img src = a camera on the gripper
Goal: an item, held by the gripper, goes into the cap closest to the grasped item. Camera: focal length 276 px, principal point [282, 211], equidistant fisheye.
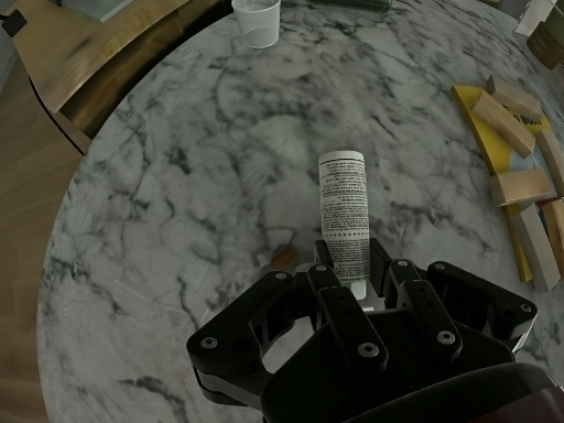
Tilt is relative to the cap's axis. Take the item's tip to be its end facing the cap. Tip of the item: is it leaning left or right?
Left.
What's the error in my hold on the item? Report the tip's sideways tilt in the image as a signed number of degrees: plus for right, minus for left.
-3°
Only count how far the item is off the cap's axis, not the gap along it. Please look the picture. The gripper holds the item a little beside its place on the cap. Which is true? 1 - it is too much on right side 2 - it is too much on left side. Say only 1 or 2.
2
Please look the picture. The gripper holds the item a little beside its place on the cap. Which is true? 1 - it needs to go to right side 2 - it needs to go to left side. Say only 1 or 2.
1
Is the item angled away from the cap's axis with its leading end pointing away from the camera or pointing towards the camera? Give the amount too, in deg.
13° away
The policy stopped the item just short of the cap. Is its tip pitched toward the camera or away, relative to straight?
Its tip is pitched away from the camera.
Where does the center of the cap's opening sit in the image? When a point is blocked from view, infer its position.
[350, 308]
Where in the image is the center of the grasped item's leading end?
[347, 296]
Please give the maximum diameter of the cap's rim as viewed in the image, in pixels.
40
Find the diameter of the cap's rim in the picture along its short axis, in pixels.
2
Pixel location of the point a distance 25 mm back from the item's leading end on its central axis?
[346, 257]
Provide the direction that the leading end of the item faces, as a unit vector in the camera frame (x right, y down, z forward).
[0.03, 0.99, -0.09]
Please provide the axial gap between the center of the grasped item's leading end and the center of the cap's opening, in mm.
7.7
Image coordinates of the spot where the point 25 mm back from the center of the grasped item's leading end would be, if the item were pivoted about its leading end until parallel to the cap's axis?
[344, 257]
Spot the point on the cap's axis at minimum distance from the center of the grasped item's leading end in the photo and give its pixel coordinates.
[350, 296]
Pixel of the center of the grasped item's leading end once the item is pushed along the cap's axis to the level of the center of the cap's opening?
[348, 309]
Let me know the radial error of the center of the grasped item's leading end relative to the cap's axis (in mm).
2.8
